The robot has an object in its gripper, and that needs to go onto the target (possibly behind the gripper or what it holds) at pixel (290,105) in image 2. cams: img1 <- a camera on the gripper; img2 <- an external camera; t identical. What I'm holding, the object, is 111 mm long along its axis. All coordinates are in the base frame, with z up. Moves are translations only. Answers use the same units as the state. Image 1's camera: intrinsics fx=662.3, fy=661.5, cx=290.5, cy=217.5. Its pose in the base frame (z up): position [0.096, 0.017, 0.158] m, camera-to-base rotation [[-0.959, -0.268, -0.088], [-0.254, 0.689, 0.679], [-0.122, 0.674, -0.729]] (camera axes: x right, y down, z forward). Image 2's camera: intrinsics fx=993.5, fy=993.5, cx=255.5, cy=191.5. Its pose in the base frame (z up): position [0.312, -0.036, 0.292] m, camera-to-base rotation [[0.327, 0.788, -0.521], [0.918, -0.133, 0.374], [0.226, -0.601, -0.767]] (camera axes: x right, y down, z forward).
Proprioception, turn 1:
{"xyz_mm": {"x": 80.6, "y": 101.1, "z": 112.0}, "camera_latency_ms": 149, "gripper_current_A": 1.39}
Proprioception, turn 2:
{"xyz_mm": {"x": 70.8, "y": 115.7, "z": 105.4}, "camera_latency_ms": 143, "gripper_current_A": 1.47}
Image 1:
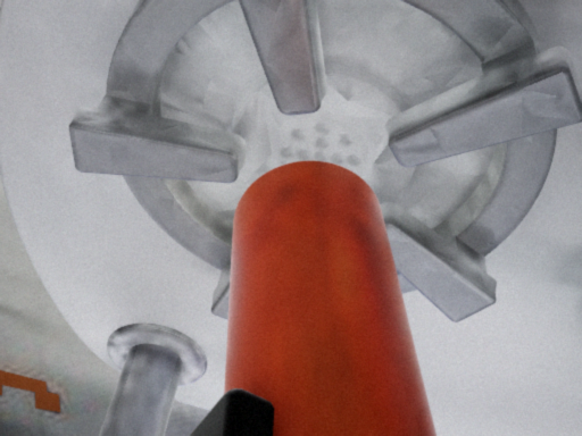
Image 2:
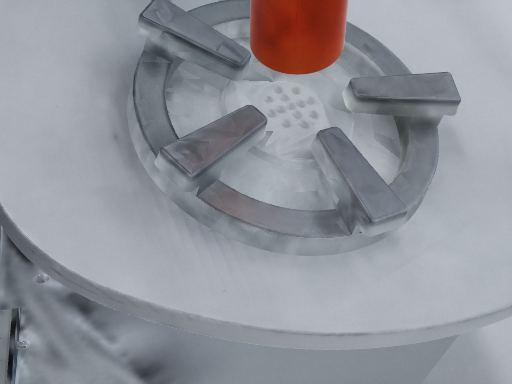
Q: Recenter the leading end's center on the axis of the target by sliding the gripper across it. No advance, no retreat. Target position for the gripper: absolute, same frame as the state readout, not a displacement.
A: {"x": 67.8, "y": 125.4, "z": 105.4}
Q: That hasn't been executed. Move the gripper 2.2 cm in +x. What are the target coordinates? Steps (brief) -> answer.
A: Now at {"x": 70.8, "y": 115.7, "z": 105.4}
Move by {"x": 22.0, "y": 0.0, "z": 0.0}
x: 70.8 + 22.0 = 92.8
y: 115.7 + 0.0 = 115.7
z: 105.4 + 0.0 = 105.4
So: {"x": 92.8, "y": 115.7, "z": 105.4}
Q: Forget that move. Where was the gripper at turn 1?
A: {"x": 80.6, "y": 101.1, "z": 112.0}
